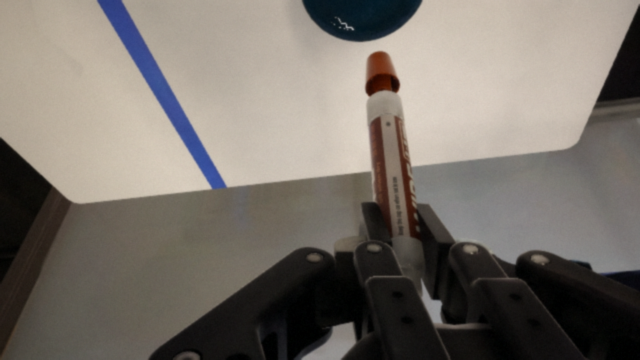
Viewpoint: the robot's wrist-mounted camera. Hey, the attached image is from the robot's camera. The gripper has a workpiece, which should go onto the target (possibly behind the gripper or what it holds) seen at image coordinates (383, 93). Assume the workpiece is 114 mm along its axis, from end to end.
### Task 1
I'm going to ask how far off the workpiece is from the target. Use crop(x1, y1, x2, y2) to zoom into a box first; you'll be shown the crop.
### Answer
crop(320, 60, 420, 160)
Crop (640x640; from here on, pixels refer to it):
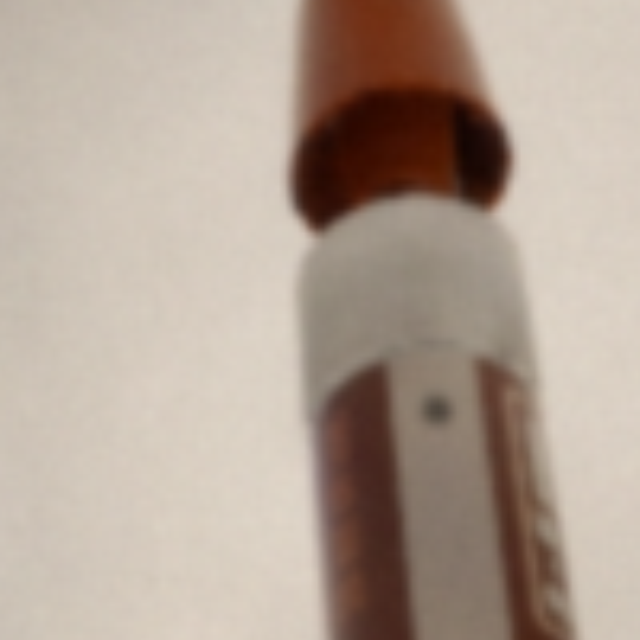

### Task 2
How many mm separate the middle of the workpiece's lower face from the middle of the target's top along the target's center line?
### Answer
13.1 mm

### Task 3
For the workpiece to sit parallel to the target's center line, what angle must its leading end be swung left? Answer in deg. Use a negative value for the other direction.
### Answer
1

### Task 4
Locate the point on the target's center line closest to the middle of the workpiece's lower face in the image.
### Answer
(422, 320)

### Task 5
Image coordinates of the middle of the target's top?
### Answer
(406, 216)

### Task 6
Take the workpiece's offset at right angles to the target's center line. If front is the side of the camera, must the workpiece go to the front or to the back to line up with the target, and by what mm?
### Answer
To the back, 4.3 mm.

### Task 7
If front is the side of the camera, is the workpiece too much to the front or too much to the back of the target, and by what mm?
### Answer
Too much to the front, 4.3 mm.

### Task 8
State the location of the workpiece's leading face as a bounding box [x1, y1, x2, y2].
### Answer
[294, 192, 523, 364]

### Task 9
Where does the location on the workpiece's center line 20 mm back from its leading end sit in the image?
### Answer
(429, 464)

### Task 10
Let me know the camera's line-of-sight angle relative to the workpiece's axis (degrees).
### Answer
42

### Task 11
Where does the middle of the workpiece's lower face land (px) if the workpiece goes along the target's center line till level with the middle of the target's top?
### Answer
(393, 177)

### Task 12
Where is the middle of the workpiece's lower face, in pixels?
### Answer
(408, 281)
